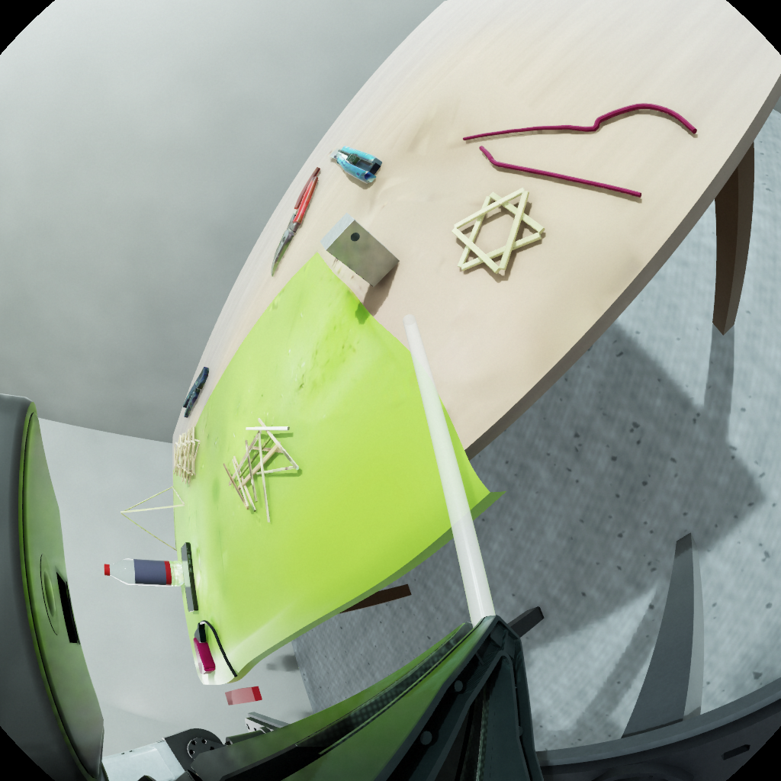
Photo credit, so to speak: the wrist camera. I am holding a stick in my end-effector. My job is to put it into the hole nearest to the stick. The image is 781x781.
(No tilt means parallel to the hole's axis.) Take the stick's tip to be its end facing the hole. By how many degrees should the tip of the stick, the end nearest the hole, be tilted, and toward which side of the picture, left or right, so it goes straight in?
16.3° to the left

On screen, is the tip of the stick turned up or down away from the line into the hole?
down

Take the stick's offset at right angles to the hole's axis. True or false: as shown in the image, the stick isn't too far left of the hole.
False

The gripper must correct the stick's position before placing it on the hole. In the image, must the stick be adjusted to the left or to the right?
To the right
